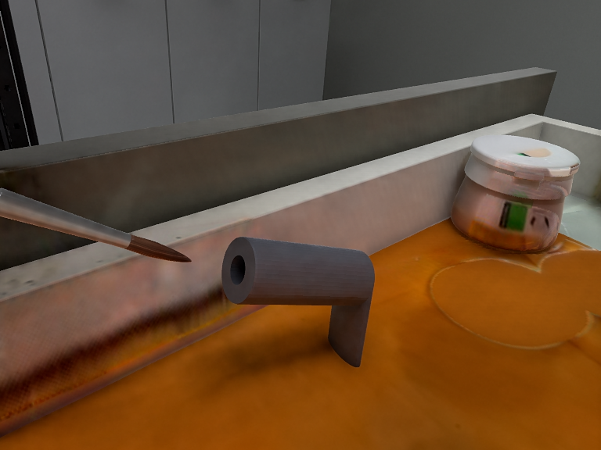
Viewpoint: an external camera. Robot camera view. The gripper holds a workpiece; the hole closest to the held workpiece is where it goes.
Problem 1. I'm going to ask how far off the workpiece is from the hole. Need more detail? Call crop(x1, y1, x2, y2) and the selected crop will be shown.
crop(80, 160, 340, 420)
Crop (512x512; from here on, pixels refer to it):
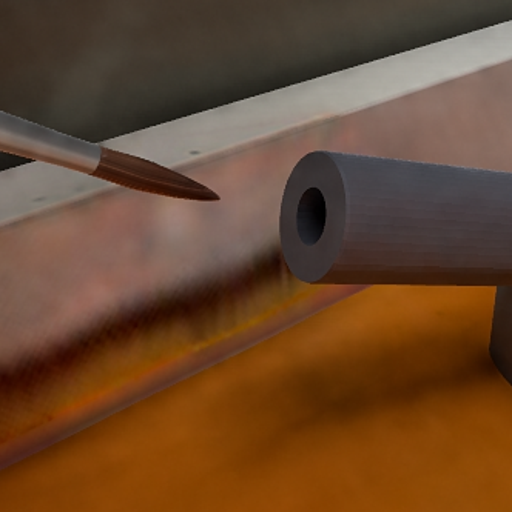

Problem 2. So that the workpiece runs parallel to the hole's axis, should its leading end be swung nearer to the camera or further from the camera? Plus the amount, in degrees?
7° nearer

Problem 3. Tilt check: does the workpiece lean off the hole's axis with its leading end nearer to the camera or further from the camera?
Further

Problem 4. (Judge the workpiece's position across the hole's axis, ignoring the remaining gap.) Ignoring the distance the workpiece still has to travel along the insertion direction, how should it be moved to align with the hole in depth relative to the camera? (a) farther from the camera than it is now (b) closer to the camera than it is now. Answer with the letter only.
a

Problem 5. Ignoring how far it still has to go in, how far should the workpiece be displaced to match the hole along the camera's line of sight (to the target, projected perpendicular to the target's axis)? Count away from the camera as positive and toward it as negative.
+4 mm

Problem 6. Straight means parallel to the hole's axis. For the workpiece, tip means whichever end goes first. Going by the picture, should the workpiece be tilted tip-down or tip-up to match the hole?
tip-up

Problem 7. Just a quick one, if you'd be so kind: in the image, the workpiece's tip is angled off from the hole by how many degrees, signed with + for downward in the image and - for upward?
+11°
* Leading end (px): [218, 198]
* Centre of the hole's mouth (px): [310, 216]
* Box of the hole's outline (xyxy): [296, 187, 326, 245]
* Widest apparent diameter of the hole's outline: 59 px
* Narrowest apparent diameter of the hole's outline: 29 px
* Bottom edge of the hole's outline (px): [308, 245]
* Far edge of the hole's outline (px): [296, 215]
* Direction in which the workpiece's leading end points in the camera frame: [0.68, 0.31, 0.66]
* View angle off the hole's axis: 60°
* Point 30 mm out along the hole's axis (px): [113, 203]
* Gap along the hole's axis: 17 mm
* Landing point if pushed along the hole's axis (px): [325, 206]
